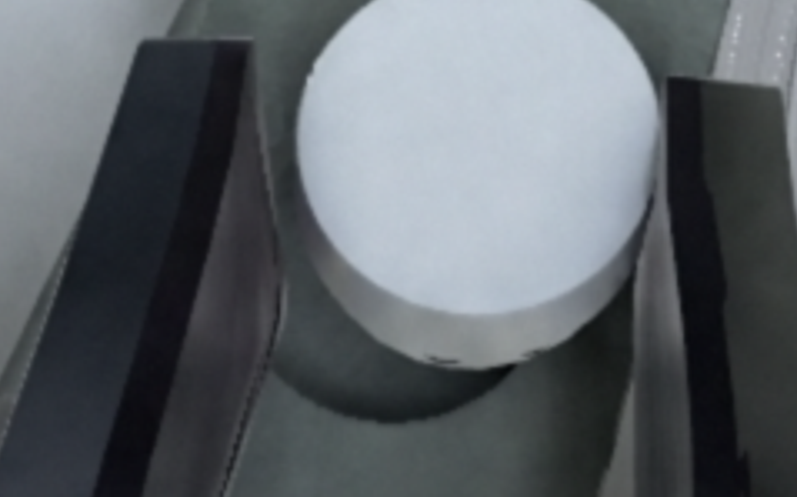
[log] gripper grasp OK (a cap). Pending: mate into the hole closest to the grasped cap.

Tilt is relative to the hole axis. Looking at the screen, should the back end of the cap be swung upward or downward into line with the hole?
downward
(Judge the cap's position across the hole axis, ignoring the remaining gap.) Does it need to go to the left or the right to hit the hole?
left
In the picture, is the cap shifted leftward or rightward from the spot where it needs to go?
It's shifted rightward.
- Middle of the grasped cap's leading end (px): [474, 204]
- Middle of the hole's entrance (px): [398, 249]
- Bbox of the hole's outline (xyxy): [231, 89, 562, 422]
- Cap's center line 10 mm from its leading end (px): [479, 151]
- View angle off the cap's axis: 17.8 degrees
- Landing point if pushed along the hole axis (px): [466, 249]
